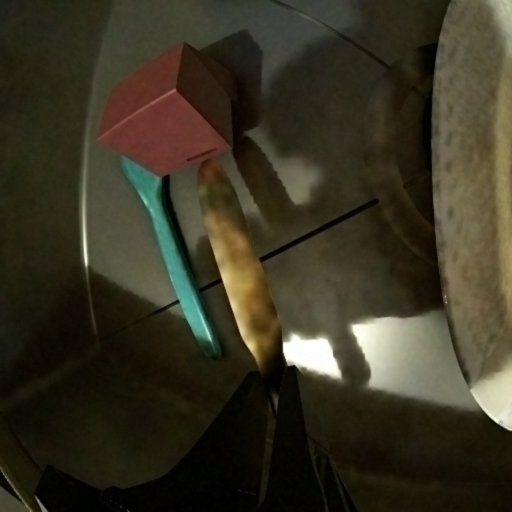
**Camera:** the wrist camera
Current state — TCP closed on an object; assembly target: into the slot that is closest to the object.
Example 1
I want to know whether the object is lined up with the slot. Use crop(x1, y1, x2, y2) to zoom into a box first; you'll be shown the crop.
crop(130, 110, 280, 260)
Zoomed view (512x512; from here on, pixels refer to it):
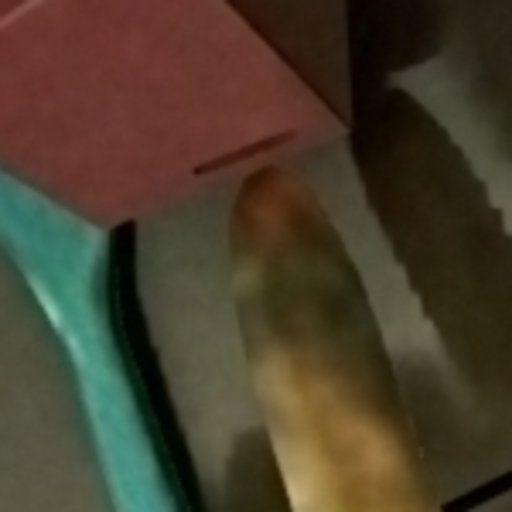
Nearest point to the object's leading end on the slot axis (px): (244, 160)

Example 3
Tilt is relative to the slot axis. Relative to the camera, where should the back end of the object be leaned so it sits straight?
Toward the camera

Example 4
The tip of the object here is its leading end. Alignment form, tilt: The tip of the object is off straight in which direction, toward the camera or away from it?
The tip is off straight by 6° toward the camera.

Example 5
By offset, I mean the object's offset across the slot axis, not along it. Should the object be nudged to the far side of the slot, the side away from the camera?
No

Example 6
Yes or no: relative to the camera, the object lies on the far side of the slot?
Yes

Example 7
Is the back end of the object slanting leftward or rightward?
It slants rightward.
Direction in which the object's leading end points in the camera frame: [-0.31, -0.95, 0.09]
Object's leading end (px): (257, 171)

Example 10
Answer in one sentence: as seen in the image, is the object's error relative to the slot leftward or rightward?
Its error is rightward.

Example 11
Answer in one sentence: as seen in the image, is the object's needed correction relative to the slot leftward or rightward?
Its needed correction is leftward.
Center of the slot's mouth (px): (244, 153)
